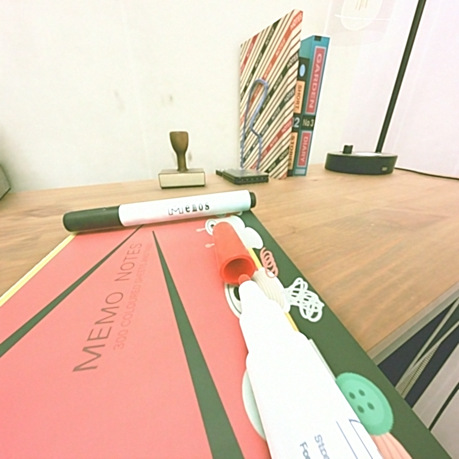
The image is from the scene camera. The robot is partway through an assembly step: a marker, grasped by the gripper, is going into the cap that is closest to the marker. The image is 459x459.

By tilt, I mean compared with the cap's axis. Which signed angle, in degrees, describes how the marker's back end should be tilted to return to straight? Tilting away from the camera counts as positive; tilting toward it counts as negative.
+3°
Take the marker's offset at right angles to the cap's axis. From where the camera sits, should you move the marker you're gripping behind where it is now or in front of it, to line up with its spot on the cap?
Behind
